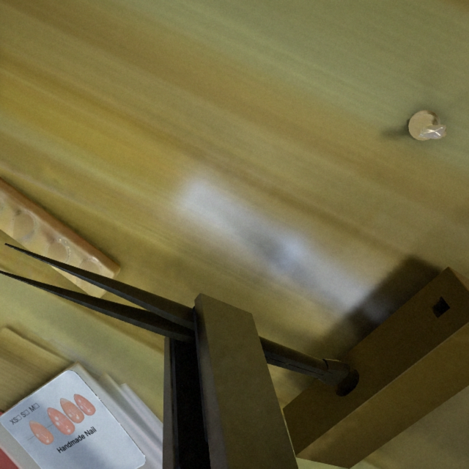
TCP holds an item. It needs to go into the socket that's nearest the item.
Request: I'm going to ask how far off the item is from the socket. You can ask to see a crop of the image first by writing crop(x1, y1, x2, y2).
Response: crop(280, 290, 420, 430)
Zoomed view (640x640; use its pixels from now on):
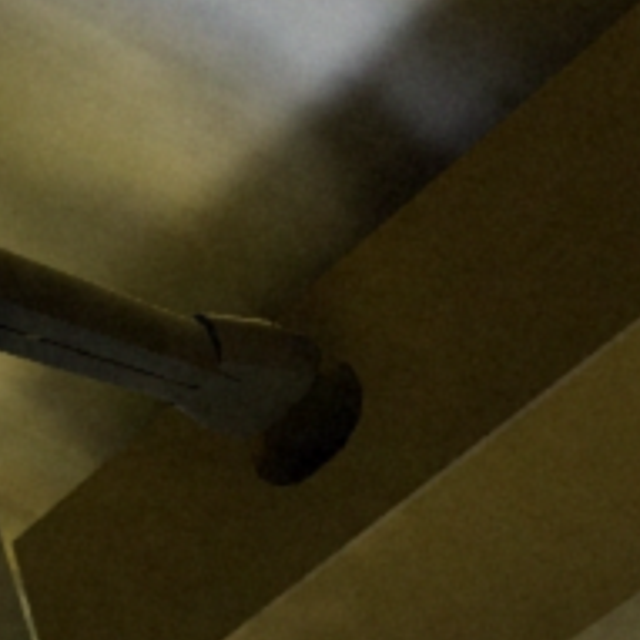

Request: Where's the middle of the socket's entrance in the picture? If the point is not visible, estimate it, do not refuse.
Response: (305, 424)

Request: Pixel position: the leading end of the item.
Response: (283, 391)

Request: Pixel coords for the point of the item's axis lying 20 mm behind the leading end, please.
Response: (133, 339)

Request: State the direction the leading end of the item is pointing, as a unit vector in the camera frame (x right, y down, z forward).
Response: [0.81, 0.39, 0.45]

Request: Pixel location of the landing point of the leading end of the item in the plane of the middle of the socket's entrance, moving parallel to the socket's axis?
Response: (292, 395)

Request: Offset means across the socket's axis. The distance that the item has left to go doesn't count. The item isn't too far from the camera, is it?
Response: Yes, it is.
